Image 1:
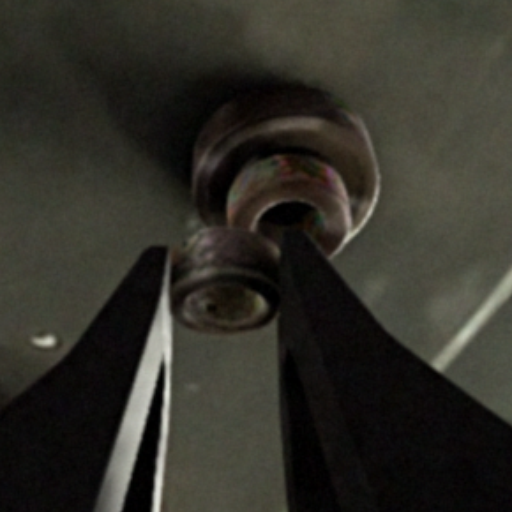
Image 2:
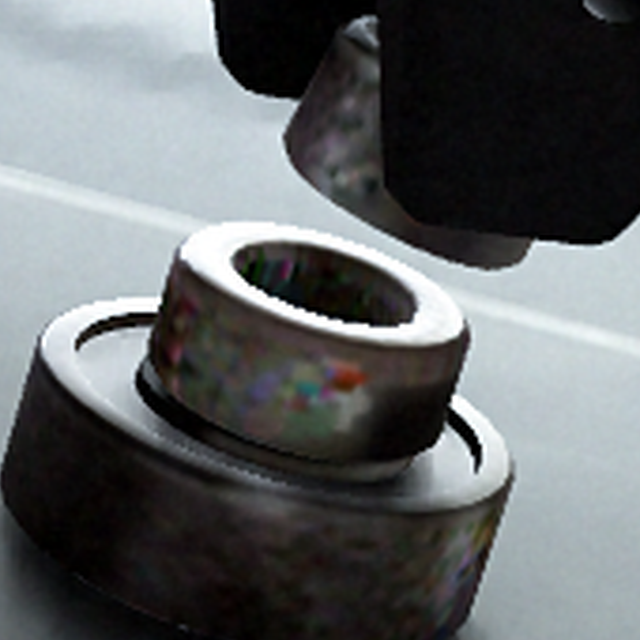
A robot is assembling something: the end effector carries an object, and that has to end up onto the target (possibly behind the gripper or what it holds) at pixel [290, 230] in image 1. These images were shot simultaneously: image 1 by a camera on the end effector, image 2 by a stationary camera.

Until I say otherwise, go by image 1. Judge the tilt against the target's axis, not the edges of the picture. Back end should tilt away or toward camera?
toward
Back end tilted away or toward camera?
away
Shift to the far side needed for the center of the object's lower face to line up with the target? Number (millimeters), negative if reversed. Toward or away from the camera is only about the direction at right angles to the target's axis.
3.9
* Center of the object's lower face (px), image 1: (224, 257)
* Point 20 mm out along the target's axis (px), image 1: (302, 323)
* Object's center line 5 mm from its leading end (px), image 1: (224, 286)
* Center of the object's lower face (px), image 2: (397, 208)
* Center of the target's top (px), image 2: (325, 282)
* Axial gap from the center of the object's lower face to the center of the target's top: 9.4 mm
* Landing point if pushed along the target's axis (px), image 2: (353, 352)
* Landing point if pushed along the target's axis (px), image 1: (223, 217)
